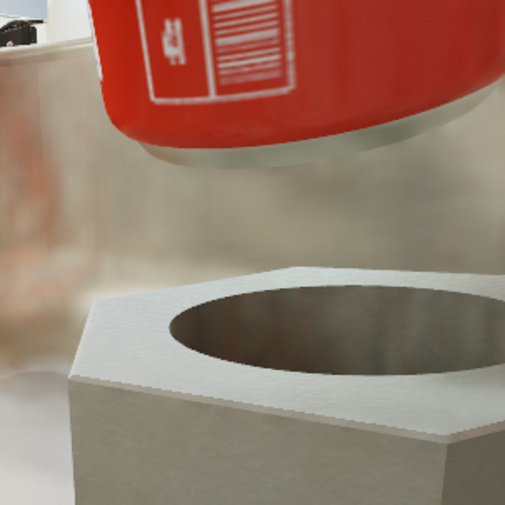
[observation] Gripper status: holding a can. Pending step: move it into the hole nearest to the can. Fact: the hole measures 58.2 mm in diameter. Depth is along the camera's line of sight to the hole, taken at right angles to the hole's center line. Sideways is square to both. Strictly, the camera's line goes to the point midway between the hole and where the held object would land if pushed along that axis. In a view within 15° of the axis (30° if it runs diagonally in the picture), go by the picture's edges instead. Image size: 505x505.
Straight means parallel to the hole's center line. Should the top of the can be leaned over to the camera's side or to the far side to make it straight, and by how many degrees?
To the far side, 16 degrees.
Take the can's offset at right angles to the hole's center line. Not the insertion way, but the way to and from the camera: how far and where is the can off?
9 mm too close to the camera
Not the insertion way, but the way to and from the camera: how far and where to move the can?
9 mm farther from the camera
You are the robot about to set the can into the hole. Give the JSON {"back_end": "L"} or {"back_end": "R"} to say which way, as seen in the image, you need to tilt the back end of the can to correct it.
{"back_end": "R"}
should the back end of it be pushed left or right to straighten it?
right
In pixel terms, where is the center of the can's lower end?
[304, 107]
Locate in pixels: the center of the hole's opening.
[346, 321]
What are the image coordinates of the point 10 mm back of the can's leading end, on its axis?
[301, 36]
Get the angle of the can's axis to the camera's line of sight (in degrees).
73 degrees
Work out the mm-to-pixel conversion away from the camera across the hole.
1.5
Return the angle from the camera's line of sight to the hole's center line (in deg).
75 degrees
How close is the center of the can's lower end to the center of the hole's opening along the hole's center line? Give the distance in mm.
35 mm
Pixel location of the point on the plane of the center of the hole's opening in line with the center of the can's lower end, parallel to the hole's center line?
[295, 335]
